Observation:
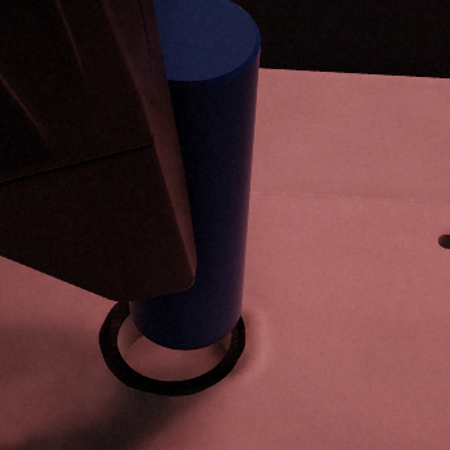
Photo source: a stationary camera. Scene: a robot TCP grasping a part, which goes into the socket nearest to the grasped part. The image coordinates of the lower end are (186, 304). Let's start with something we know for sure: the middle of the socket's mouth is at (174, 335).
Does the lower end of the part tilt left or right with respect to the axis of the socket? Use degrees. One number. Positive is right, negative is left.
-1
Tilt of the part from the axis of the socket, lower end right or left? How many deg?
Left, 1 degree
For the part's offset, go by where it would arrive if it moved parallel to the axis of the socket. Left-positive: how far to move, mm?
1.9 mm
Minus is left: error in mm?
1.9 mm
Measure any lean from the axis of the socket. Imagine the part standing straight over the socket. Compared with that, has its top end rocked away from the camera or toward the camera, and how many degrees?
Toward the camera, 6 degrees.
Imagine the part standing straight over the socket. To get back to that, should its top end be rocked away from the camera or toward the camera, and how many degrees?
Away from the camera, 6 degrees.
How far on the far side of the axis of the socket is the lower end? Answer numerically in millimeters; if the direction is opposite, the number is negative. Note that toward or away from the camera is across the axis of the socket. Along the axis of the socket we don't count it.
-3.8
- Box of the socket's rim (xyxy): [117, 292, 231, 381]
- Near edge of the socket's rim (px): (176, 381)
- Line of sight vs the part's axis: 35 degrees
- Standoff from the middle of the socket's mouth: 11.2 mm
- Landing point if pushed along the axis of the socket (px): (187, 354)
